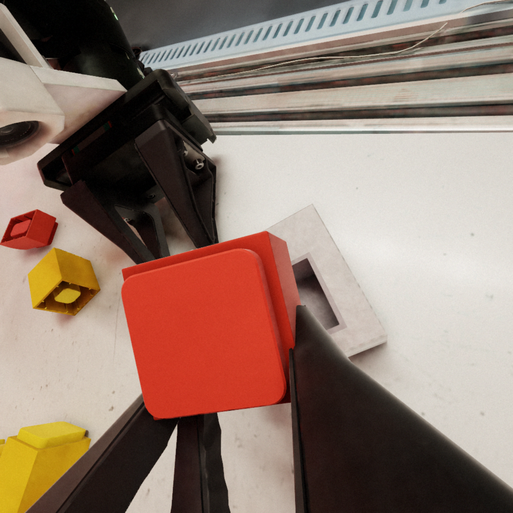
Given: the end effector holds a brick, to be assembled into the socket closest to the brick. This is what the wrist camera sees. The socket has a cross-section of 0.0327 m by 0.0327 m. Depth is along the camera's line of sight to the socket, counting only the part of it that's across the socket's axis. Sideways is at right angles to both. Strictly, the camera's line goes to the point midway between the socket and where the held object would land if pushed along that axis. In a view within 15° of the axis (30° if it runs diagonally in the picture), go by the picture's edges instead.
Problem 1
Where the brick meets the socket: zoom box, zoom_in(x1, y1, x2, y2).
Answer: zoom_in(90, 140, 380, 430)
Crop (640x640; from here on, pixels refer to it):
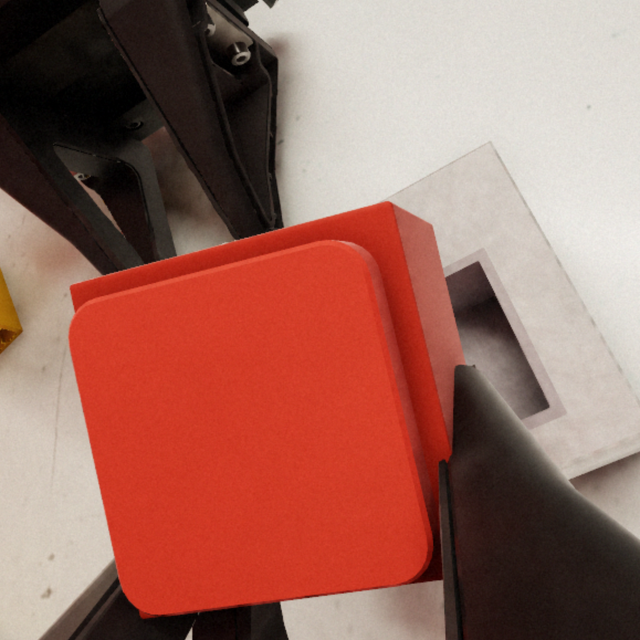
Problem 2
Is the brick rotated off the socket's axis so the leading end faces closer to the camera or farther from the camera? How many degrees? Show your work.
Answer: Leading end at (354, 350)
30 mm back along its center line: (289, 397)
If it were straight, that would be at (237, 287)
The difference has a component of 85.5 px closer to the camera
At about 7.67 px/mm, that's 85.5 / 7.67 = 11.1 mm
Its rear end leans asin(11.1 / 30) = 22° that way, so its leading end points farther from the camera
So: 22° farther
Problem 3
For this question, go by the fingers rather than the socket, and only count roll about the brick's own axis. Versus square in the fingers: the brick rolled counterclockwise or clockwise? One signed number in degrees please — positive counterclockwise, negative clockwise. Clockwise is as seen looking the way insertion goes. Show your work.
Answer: Across its leading end, its midline runs from (331, 248) to (379, 453)
Square in the fingers, that would run from (310, 256) to (400, 447)
So it's rolled about 13° clockwise
So: -13
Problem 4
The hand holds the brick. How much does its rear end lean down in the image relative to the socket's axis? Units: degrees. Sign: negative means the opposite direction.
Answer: +13
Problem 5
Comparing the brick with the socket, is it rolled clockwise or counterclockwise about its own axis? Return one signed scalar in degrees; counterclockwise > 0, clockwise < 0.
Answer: -13
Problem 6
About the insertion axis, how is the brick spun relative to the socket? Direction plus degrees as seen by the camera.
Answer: CW 13°
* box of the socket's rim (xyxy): [345, 260, 550, 475]
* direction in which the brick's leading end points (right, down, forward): [0.20, -0.01, 0.98]
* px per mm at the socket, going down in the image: 5.0
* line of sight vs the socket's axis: 21°
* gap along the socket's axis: 34.0 mm
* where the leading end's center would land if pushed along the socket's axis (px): (427, 388)
